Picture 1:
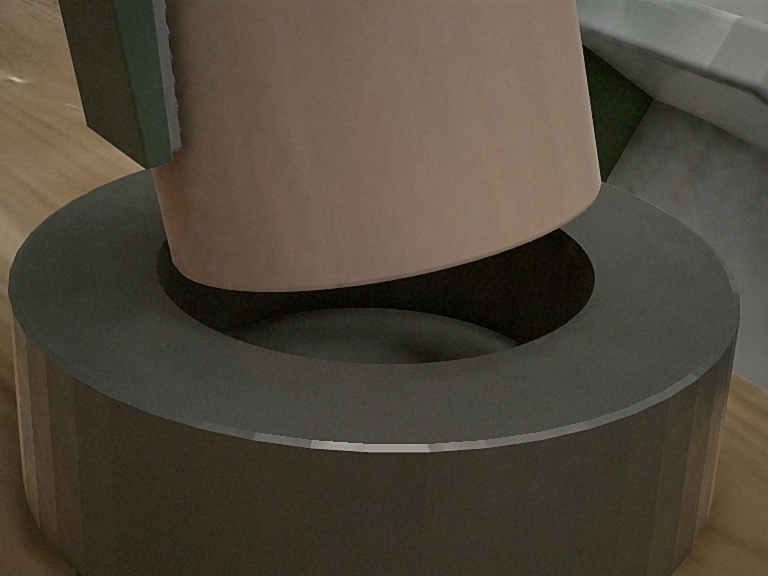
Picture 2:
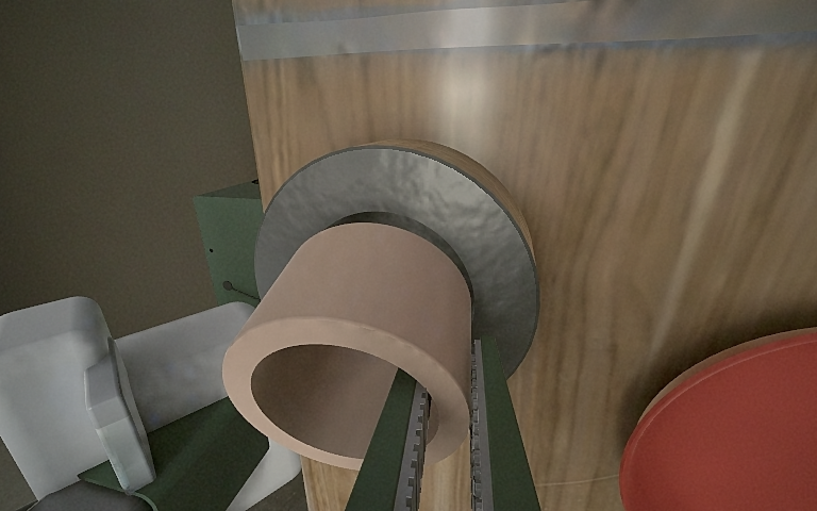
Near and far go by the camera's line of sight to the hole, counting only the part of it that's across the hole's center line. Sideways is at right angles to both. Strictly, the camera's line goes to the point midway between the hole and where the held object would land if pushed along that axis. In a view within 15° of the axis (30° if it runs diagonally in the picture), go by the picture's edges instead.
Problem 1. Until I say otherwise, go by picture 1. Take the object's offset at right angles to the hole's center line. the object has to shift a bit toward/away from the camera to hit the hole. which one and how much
away, 3 mm
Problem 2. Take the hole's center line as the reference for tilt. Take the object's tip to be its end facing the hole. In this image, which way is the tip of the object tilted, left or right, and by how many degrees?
Right, 12 degrees
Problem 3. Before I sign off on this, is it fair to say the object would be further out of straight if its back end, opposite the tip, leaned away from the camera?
Yes
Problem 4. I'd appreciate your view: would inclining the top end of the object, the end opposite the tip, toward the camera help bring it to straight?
Yes
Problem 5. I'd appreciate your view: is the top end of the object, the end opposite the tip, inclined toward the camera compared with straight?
No
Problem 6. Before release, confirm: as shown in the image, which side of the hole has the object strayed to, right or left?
Right
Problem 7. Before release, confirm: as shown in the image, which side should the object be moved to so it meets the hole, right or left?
Left
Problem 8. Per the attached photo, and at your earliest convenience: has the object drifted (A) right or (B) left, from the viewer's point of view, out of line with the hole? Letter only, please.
A
